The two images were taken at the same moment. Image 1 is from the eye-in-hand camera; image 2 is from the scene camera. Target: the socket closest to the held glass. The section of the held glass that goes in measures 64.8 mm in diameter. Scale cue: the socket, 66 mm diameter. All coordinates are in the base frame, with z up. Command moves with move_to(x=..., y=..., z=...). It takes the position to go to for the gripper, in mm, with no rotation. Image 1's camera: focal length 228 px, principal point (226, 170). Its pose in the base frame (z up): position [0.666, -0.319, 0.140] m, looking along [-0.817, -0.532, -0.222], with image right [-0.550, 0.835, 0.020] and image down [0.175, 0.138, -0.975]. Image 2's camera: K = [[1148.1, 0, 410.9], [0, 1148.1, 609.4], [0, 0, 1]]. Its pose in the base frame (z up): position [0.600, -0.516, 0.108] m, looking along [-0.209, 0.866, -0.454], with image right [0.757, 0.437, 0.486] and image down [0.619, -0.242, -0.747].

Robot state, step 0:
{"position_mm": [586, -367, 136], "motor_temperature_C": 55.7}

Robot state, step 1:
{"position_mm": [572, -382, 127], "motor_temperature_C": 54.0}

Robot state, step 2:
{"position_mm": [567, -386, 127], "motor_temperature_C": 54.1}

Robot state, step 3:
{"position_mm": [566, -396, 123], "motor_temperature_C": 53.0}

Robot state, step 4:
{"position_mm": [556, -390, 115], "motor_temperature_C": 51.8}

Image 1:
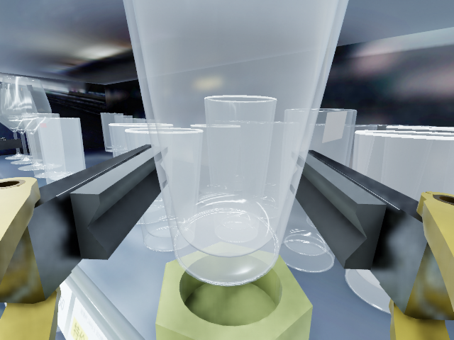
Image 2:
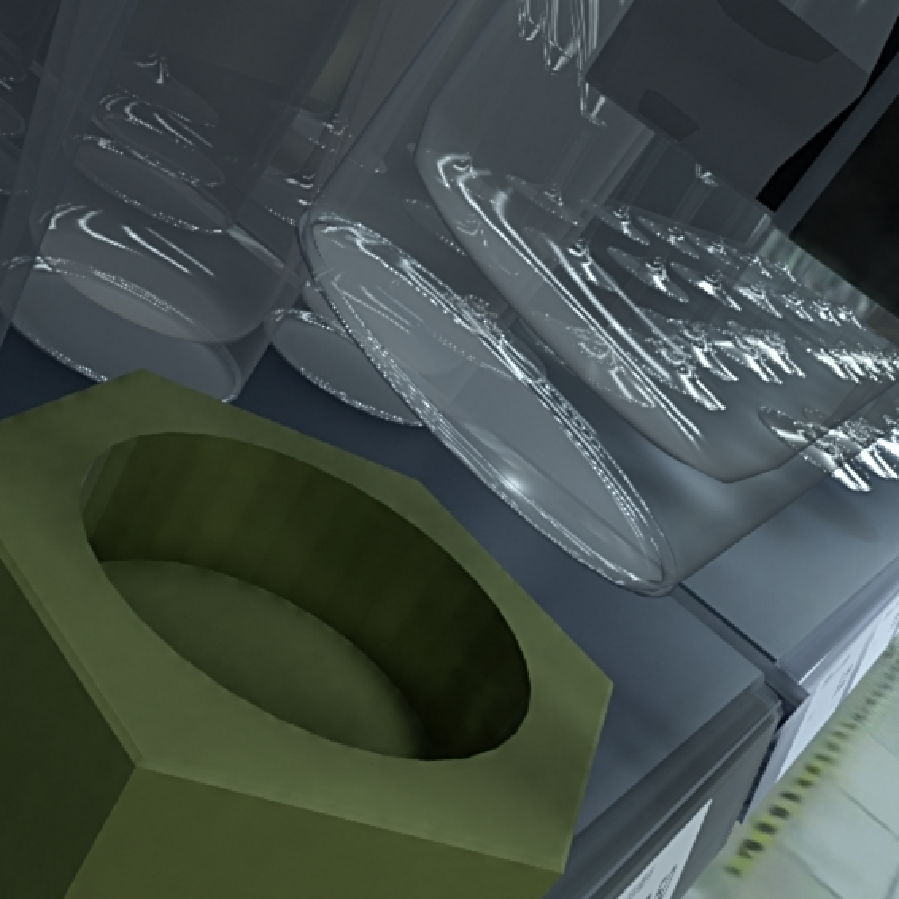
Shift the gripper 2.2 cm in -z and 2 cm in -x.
move_to(x=536, y=-390, z=93)

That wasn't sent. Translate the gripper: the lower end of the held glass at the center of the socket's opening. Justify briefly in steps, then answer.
Now at [556, -390, 115]
Move by [-7, 0, -32]
x: 556 - 7 = 549
y: -390 + 0 = -390
z: 115 - 32 = 83
So: move_to(x=549, y=-390, z=83)

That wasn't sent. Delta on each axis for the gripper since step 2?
[-11, -4, -12]

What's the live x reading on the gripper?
556 mm
